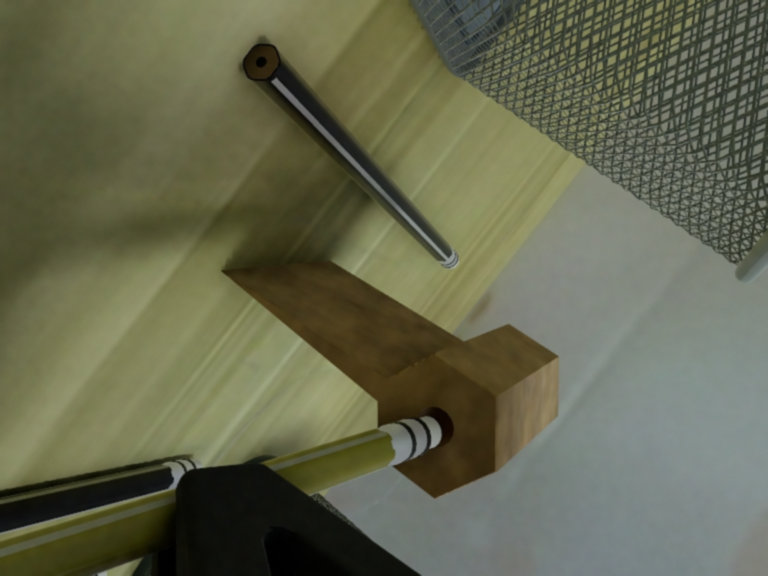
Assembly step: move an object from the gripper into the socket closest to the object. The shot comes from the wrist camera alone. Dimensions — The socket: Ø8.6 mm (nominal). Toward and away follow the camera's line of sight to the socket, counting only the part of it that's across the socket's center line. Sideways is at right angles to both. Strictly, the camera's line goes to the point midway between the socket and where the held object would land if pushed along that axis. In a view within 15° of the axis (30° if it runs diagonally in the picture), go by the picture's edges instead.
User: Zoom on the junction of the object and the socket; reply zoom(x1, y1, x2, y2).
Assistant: zoom(320, 340, 480, 500)
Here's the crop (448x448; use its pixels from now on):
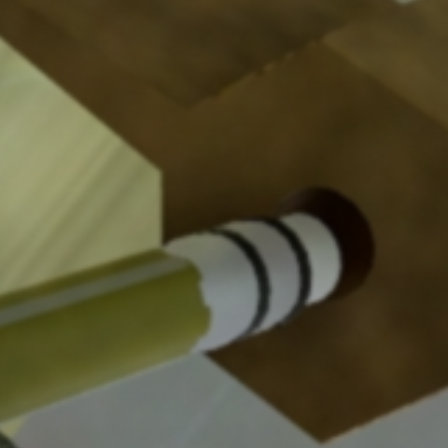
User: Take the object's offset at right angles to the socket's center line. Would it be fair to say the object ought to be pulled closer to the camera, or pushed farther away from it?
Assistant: pulled
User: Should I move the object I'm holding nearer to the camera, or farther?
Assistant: I should move it nearer.
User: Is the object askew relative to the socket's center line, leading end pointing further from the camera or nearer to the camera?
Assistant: Nearer
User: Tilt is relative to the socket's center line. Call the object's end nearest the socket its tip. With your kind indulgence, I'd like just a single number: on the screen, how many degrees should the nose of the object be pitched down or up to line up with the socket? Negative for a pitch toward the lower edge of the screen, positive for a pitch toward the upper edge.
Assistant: +7.8°
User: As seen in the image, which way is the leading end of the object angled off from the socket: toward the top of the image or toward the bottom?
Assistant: bottom
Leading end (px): (308, 256)
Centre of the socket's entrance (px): (320, 243)
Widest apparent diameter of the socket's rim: 118 px
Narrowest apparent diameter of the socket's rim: 102 px
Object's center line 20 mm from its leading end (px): (140, 312)
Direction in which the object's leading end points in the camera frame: [0.61, -0.05, 0.79]
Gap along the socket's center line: 0.7 mm
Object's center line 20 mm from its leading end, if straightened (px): (191, 327)
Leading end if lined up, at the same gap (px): (316, 245)
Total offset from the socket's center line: 1.1 mm
